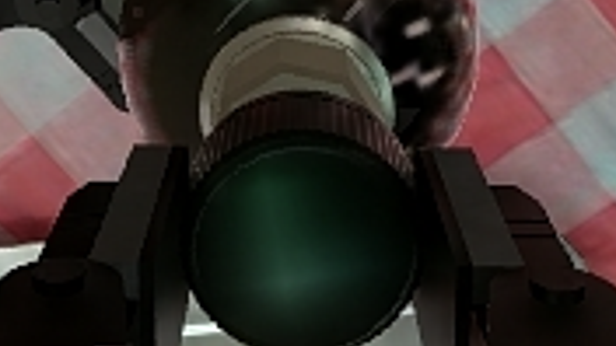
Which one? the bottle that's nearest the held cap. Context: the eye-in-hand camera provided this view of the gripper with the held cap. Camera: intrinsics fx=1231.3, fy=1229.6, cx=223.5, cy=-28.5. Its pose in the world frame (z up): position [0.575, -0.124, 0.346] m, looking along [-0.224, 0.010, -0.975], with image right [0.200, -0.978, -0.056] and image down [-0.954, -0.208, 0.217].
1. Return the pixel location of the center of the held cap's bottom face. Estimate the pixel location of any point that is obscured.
(301, 196)
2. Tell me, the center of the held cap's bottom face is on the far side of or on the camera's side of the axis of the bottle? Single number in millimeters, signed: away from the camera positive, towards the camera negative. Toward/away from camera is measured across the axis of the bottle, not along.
4.3
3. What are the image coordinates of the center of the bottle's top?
(296, 148)
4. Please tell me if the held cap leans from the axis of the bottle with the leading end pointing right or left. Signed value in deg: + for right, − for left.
0
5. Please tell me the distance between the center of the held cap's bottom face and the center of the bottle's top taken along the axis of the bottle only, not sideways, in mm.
6.4 mm
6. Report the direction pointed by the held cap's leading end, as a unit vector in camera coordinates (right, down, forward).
[0.05, -0.20, 0.98]
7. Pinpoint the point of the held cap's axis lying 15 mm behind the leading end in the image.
(302, 244)
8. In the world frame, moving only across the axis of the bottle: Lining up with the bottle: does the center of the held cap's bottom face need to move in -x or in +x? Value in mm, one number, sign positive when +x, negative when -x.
4.1
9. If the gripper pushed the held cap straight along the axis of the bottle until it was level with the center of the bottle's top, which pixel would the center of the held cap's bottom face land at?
(301, 178)
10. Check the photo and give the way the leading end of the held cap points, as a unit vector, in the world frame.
[-0.02, 0.00, -1.00]
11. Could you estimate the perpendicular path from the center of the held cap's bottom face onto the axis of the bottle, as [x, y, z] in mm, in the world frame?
[4.1, 1.5, 0.0]
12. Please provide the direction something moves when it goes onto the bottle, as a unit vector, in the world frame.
[0.00, 0.00, -1.00]
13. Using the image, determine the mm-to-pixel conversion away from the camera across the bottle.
6.9
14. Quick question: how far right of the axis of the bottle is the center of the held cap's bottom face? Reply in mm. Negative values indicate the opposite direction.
0.5
